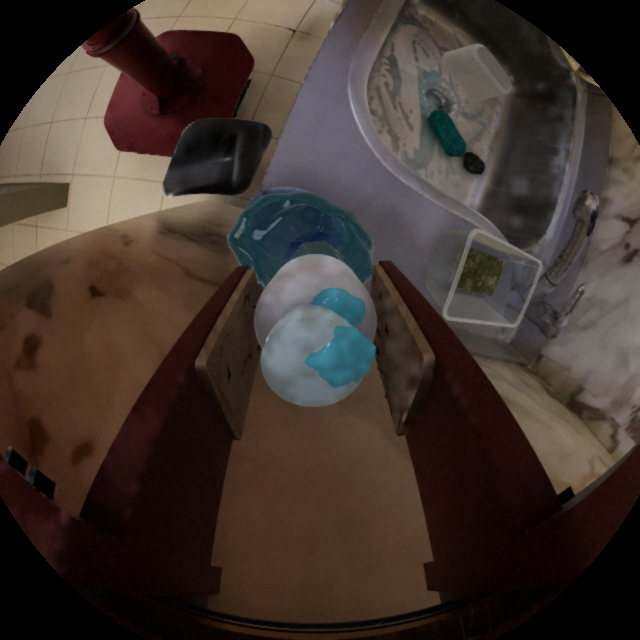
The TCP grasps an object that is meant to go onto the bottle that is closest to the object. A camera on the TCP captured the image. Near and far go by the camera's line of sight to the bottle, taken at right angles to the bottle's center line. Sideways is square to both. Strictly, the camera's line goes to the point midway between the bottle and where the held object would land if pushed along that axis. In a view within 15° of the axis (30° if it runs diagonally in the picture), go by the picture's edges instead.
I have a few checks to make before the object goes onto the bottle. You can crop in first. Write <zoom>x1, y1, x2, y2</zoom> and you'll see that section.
<zoom>180, 200, 400, 420</zoom>
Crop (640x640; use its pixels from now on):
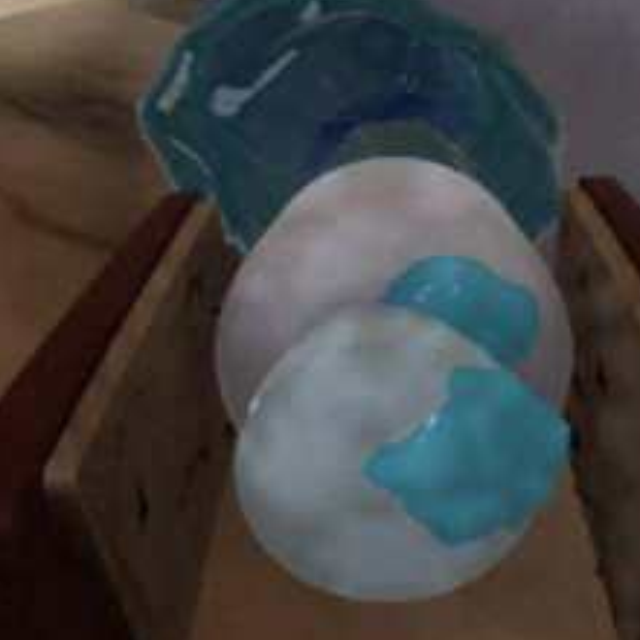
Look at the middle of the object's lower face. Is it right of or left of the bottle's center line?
left
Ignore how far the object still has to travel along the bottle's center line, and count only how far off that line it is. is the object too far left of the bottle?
yes
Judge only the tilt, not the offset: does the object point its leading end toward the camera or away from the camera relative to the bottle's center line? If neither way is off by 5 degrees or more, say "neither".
away
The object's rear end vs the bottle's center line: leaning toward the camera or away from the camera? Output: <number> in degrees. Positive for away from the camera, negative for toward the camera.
-12
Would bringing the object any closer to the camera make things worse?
Yes
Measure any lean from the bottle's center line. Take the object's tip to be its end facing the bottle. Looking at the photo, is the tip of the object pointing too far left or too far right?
It's pointing too far right.
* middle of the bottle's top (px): (420, 238)
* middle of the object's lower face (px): (393, 297)
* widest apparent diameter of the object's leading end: 278 px
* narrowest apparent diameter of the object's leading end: 265 px
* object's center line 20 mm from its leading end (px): (393, 367)
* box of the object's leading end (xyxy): [255, 157, 533, 423]
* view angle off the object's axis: 17 degrees
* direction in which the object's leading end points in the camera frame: [-0.02, -0.36, 0.93]
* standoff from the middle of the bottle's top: 17.6 mm
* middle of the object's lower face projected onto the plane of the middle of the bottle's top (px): (370, 241)
